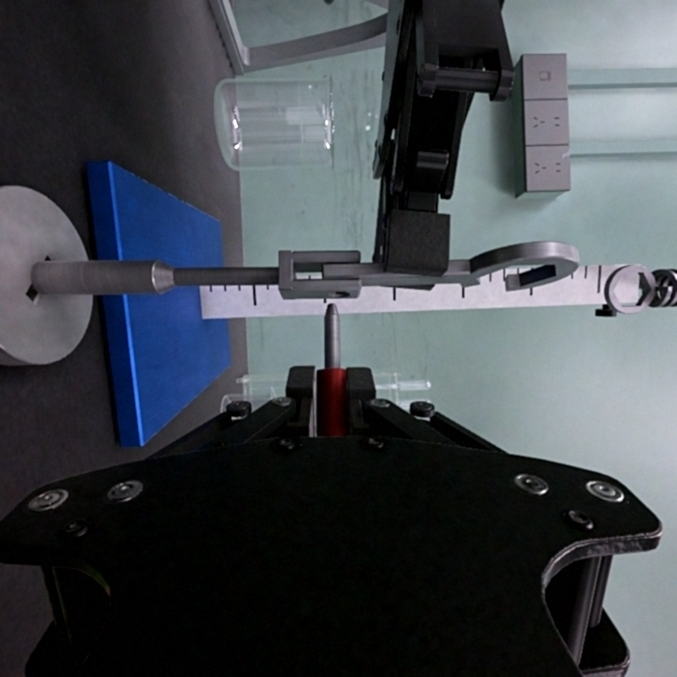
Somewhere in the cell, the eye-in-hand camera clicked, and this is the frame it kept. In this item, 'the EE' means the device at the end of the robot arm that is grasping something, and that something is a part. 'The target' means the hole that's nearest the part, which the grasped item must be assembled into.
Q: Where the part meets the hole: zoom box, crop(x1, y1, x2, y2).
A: crop(270, 270, 390, 390)
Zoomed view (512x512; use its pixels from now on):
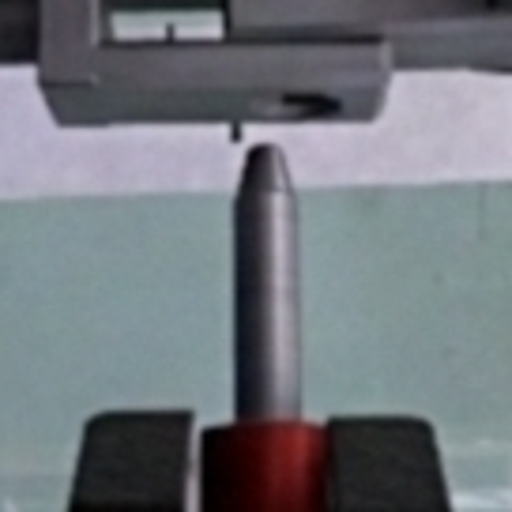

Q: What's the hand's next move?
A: Swing the part's back end 3.6° further from the camera, pivoting on its leading end. Move the part 2.5 mm to the right. Then push it straight in.
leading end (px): (264, 146)
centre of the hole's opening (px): (296, 104)
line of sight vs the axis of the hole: 73.5°
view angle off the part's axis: 71.4°
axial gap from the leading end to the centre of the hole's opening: 3.3 mm
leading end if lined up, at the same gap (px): (297, 146)
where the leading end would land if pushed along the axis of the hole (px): (263, 104)
